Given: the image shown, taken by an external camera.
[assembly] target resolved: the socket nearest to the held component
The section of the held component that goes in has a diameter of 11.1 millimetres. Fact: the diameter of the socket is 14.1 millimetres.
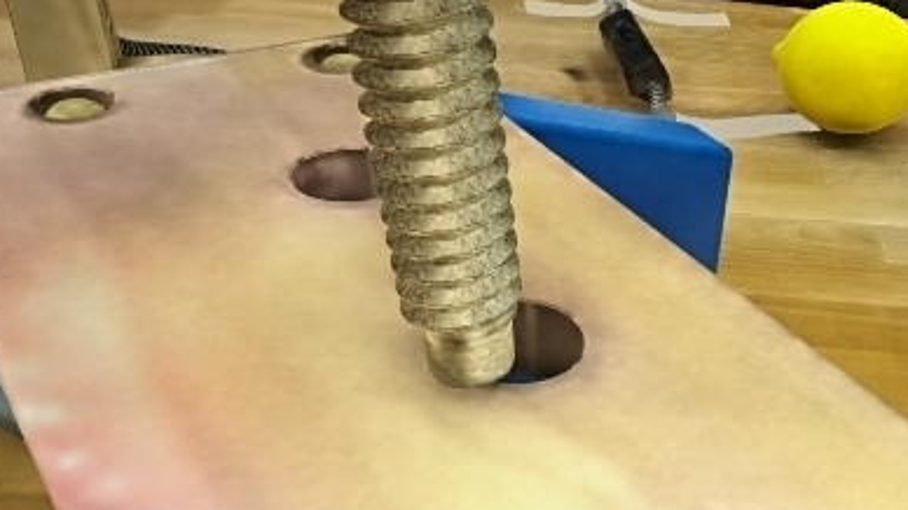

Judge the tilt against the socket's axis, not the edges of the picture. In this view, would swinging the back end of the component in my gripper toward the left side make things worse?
Yes
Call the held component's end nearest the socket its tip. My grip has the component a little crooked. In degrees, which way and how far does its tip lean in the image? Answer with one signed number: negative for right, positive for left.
-4°
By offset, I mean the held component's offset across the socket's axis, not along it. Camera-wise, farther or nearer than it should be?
Nearer
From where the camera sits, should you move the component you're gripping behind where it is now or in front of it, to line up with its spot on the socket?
Behind
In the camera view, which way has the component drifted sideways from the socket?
To the left
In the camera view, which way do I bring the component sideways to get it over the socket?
To the right
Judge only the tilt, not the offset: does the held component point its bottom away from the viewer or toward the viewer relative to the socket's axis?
toward
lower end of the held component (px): (472, 366)
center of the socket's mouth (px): (516, 338)
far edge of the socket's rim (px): (513, 299)
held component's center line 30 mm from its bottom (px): (424, 64)
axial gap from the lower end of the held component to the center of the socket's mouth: 0.9 mm
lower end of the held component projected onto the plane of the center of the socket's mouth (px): (472, 373)
